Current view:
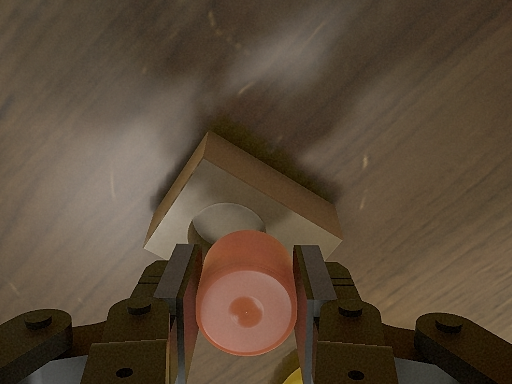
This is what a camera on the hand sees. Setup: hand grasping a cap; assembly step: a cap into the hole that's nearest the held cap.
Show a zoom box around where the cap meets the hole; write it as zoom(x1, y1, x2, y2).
zoom(130, 124, 390, 384)
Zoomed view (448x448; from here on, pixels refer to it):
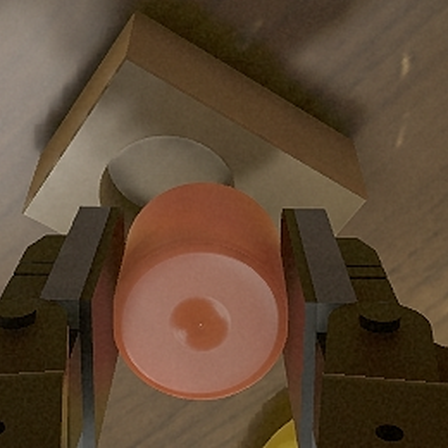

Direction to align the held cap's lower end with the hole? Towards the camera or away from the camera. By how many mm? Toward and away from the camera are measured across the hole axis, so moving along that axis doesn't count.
Away, 6.9 mm

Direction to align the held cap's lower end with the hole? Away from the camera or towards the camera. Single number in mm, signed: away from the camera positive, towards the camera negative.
6.9

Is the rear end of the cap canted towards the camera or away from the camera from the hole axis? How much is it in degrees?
Towards, 11°
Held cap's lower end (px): [203, 255]
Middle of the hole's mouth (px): [167, 196]
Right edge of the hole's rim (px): [235, 200]
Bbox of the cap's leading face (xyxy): [125, 182, 281, 326]
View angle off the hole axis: 32°
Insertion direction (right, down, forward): [0.00, -0.45, 0.89]
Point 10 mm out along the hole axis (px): [165, 223]
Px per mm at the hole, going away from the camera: 4.2
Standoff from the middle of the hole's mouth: 30.0 mm
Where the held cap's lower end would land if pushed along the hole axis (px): [205, 169]
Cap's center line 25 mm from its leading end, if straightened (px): [201, 353]
